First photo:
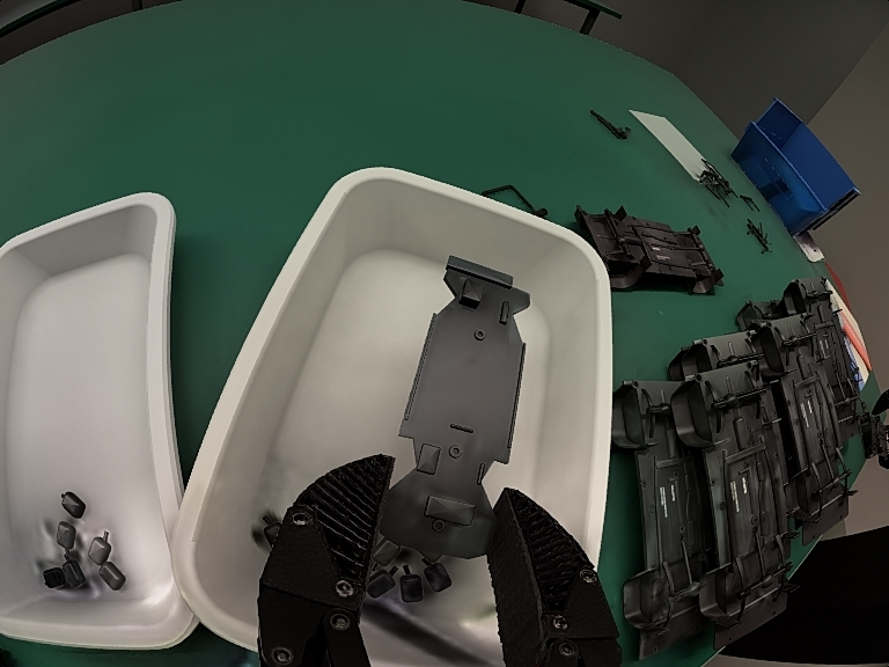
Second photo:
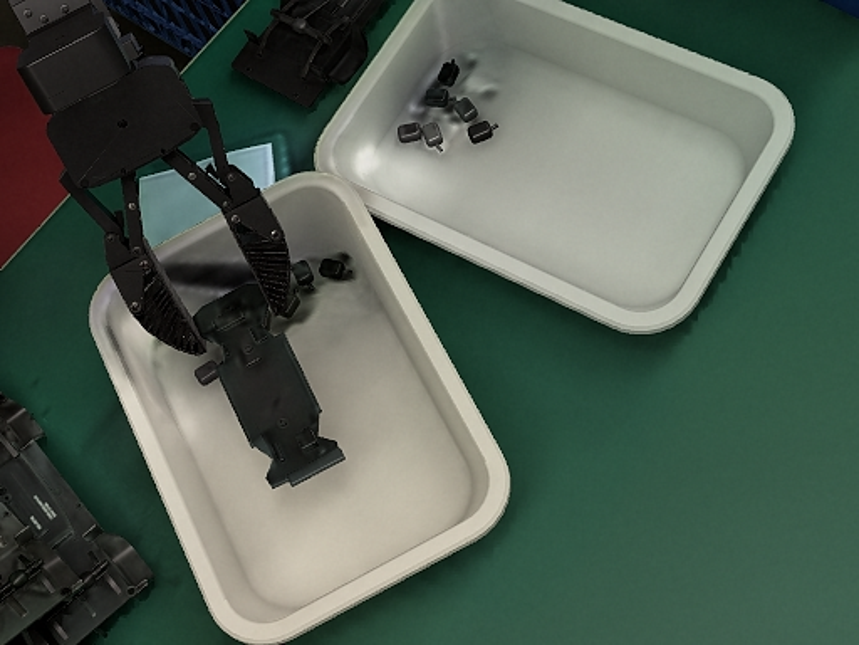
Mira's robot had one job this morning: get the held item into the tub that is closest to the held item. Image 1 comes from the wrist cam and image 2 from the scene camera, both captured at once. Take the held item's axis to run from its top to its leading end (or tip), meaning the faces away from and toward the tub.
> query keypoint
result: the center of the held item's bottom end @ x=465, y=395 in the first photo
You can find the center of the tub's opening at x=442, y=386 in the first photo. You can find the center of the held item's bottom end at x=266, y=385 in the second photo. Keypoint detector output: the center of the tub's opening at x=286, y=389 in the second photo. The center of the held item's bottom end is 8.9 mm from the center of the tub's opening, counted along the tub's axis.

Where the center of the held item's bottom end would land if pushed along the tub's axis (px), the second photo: x=270, y=391
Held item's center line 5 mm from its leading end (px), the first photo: x=468, y=391
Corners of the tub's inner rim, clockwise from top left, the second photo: x=91, y=292, x=326, y=169, x=506, y=499, x=241, y=641
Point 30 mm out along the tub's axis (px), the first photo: x=460, y=361
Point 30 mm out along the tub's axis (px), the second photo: x=272, y=369
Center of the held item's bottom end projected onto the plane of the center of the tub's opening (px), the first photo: x=459, y=401
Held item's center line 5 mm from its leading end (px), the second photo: x=263, y=382
